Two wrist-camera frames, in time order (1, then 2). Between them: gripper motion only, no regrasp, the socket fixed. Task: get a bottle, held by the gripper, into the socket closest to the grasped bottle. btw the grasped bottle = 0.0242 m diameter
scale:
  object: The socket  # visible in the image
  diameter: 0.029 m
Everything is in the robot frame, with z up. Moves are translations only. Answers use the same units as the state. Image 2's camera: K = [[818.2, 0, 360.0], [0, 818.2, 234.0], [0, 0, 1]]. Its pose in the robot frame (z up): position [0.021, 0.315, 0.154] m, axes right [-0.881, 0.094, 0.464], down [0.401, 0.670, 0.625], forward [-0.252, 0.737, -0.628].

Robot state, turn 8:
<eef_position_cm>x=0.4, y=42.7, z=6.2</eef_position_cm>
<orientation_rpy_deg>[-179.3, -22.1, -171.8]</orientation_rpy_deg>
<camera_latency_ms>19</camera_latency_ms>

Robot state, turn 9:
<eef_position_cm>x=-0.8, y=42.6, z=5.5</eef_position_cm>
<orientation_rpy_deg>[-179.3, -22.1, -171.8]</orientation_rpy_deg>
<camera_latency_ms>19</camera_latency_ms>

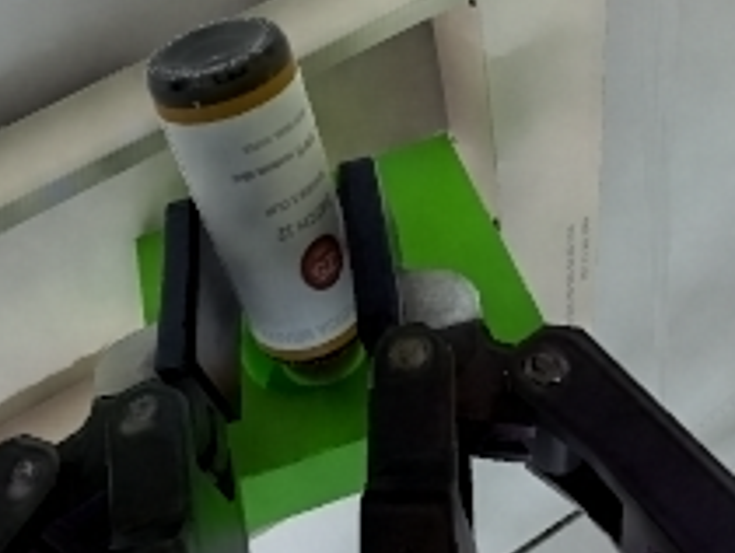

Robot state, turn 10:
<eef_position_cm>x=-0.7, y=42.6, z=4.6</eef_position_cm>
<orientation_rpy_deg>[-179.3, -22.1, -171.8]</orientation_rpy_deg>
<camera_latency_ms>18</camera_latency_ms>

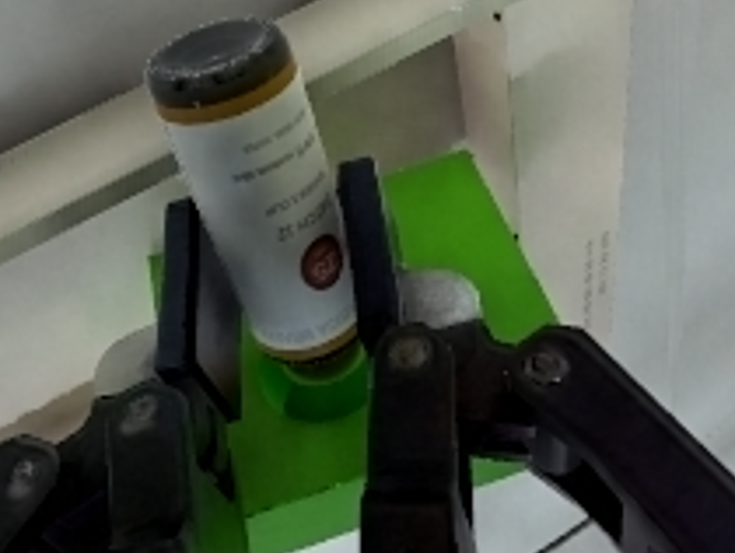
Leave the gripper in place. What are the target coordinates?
x=-0.7, y=42.6, z=4.6
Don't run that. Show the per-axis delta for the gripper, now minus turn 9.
x=0.1, y=0.0, z=-0.9
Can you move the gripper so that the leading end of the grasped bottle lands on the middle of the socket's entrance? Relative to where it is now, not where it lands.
x=0.0, y=0.7, z=-0.3
